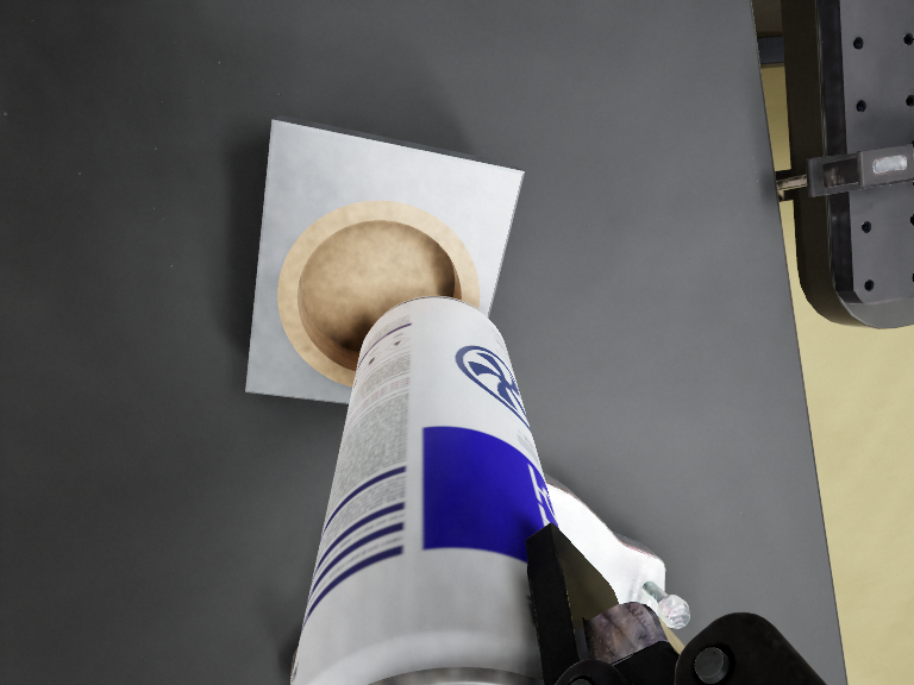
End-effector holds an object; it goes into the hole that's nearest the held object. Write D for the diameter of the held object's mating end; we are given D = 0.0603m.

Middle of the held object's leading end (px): (433, 361)
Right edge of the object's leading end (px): (503, 351)
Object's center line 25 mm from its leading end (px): (434, 391)
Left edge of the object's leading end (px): (363, 372)
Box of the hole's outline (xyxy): [297, 220, 461, 374]
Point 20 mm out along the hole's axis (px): (382, 319)
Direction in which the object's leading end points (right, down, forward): [-0.05, -0.41, 0.91]
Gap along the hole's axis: 0.3 cm
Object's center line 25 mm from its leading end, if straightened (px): (441, 389)
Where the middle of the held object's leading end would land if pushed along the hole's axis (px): (433, 358)
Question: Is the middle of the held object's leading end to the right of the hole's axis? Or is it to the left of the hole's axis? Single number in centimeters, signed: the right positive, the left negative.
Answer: +1.6
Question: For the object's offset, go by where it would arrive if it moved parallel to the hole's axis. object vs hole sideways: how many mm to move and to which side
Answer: 16 mm, left
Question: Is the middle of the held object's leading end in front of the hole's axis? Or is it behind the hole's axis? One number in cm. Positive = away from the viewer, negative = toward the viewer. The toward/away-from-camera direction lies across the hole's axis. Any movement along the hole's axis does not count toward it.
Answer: +2.9
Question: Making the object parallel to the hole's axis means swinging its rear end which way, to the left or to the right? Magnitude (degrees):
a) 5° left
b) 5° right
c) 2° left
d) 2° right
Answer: b
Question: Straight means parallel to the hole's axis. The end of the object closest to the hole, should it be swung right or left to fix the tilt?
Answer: It should be swung left.
